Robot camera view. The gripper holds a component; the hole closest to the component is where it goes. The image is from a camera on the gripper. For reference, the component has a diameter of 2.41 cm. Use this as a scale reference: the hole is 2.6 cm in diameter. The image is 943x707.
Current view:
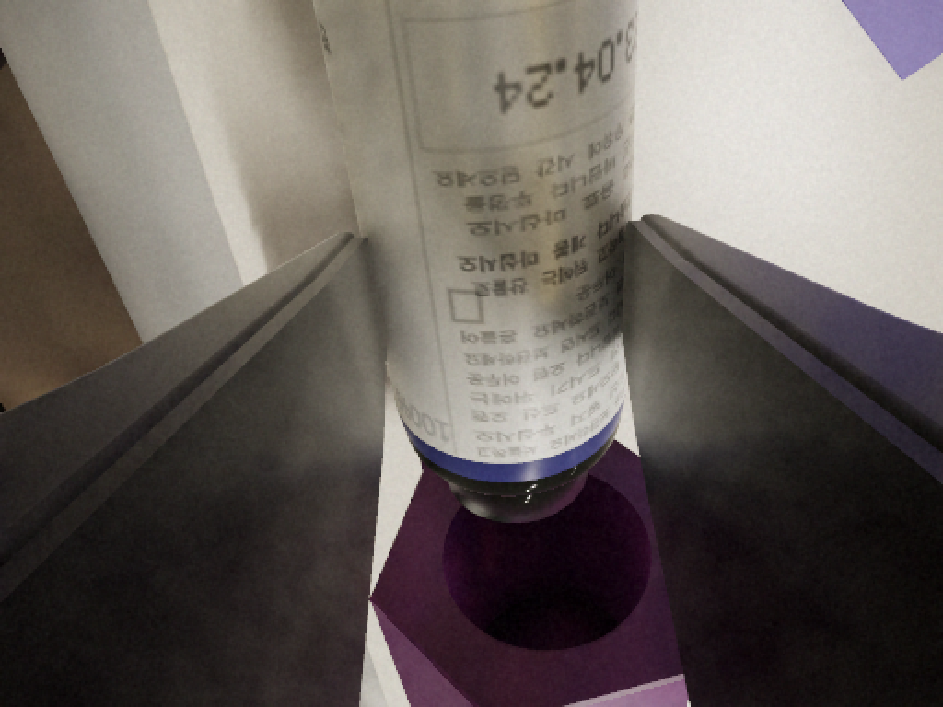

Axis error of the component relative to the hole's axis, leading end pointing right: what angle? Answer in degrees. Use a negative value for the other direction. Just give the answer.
-1
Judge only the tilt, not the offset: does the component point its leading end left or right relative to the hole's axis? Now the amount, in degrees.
1° left
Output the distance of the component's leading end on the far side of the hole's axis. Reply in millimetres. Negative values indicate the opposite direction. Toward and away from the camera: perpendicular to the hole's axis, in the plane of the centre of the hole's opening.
1.6
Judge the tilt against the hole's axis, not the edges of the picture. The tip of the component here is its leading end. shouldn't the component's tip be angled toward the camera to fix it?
no
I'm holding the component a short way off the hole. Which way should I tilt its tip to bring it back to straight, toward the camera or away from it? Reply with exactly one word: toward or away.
away
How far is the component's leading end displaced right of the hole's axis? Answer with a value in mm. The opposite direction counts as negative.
-2.5
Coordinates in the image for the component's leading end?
(516,466)
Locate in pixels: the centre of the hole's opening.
(545,551)
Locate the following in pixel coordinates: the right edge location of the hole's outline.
(650,542)
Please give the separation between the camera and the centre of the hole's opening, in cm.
11.4 cm
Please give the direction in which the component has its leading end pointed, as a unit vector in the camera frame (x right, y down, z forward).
[0.09, 0.76, 0.65]
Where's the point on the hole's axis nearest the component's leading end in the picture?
(539,476)
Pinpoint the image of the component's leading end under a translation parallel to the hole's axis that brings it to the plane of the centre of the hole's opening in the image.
(525,541)
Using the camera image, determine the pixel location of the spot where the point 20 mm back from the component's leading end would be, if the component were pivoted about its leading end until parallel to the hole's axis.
(503,344)
